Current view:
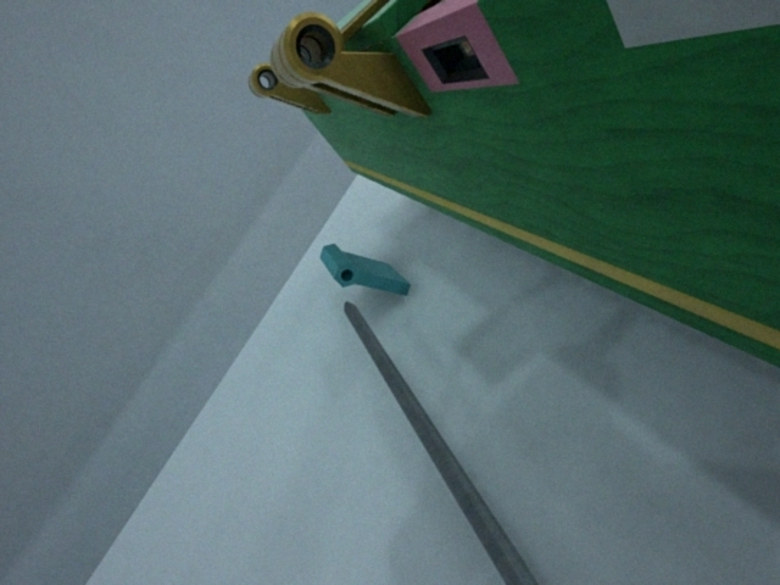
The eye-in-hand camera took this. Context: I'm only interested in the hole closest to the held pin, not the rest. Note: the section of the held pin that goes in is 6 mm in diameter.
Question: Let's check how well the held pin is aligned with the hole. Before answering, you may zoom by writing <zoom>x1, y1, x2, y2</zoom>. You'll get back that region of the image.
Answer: <zoom>240, 220, 370, 350</zoom>
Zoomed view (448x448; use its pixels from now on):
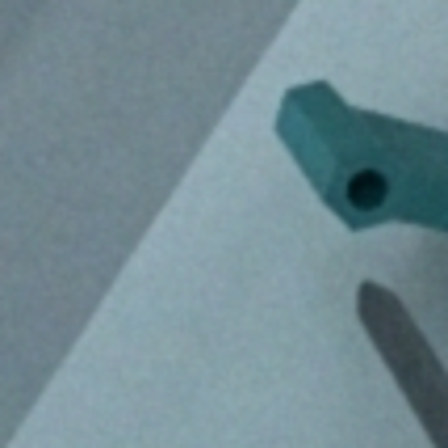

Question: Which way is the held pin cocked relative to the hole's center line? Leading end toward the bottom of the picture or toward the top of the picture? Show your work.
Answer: Leading end at (365, 287)
30 mm back along its center line: (431, 393)
If it were straight, that would be at (426, 382)
The difference has a component of 11.2 px toward the bottom of the picture
At about 7.64 px/mm, that's 11.2 / 7.64 = 1.5 mm
Its back end leans asin(1.5 / 30) = 3° that way, so its leading end points toward the top of the picture
Answer: Up

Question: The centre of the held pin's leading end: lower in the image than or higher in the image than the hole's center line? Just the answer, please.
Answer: Lower

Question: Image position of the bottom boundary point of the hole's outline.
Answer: (368, 210)

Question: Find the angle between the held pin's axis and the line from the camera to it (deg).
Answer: 29 degrees

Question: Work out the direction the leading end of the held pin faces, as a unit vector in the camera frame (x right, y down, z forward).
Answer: [-0.34, -0.39, 0.85]

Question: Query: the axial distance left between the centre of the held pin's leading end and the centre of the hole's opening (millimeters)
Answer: 33.9 mm

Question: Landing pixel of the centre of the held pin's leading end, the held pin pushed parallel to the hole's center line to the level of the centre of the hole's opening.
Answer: (312, 205)
